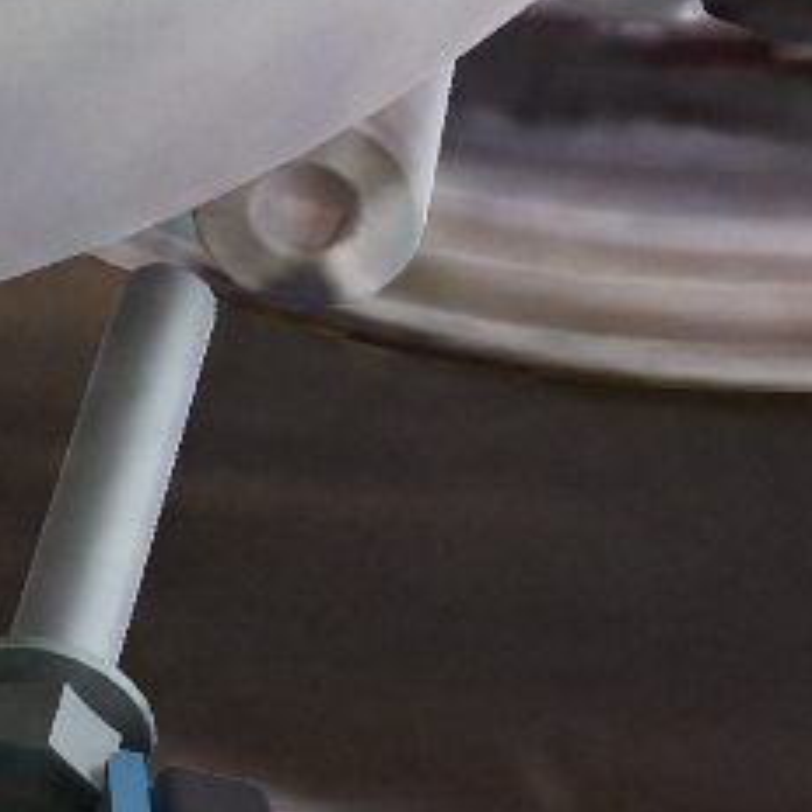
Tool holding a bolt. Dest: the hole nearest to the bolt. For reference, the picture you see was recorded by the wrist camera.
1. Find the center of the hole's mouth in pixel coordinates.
(305, 211)
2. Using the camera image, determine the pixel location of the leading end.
(169, 294)
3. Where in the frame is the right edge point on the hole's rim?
(355, 223)
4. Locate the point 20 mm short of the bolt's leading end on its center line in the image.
(99, 528)
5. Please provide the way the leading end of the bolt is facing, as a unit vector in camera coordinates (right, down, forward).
[0.26, -0.64, 0.72]
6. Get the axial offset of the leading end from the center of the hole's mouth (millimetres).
16.9
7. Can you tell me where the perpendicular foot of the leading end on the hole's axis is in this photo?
(276, 349)
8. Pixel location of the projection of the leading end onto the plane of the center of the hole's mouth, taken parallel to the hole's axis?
(204, 160)
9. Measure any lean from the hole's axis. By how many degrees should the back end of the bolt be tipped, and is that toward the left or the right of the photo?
1.5°, toward the right.
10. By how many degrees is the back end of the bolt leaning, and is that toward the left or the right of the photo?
1.5°, toward the left.
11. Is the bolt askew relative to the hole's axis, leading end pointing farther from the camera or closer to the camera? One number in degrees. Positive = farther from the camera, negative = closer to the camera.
-11.3
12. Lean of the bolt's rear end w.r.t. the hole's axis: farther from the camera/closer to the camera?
farther
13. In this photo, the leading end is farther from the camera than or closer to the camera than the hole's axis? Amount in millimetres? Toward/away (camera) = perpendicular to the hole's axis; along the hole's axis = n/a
2.0 mm closer
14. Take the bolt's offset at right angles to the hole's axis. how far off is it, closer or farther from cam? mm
closer, 2.0 mm
